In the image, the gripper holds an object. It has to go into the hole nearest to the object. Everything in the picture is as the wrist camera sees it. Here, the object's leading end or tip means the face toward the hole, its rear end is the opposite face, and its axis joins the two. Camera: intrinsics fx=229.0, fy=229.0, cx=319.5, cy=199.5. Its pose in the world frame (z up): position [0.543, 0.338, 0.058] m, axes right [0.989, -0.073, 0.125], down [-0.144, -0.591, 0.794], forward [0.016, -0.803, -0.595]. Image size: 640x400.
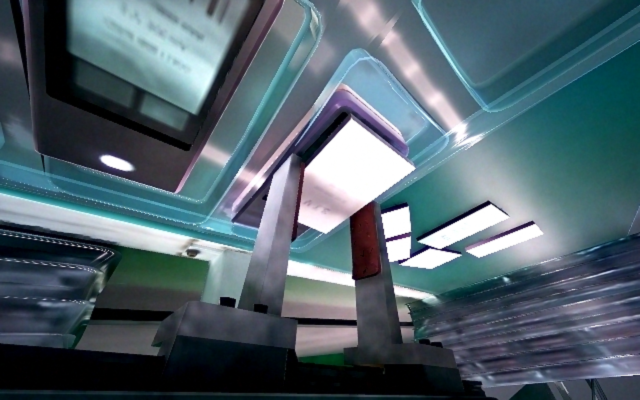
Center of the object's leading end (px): x=334, y=184
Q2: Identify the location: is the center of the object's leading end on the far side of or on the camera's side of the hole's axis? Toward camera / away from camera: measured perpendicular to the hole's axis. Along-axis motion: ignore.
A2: Camera's side
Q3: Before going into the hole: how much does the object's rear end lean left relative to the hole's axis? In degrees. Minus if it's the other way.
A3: 5
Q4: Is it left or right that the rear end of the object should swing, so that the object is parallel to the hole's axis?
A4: Right
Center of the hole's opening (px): x=327, y=178
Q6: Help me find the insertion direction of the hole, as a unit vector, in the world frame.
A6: [0.00, 0.00, -1.00]
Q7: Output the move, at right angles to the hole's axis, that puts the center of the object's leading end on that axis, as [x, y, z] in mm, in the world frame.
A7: [-3.0, -2.2, 0.0]
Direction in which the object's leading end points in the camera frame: [-0.03, -0.74, 0.67]
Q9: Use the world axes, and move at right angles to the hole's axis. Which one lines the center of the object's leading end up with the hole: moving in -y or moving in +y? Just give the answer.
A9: -y
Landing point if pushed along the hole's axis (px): x=332, y=174
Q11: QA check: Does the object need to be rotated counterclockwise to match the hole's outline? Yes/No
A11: No
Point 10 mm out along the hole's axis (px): x=330, y=192
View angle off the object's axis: 44°
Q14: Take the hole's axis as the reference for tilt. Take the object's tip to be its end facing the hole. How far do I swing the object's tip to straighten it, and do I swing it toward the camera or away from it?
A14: 6°, toward the camera
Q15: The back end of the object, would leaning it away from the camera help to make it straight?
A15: Yes
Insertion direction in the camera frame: [-0.13, -0.79, 0.60]
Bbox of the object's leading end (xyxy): [268, 112, 413, 228]
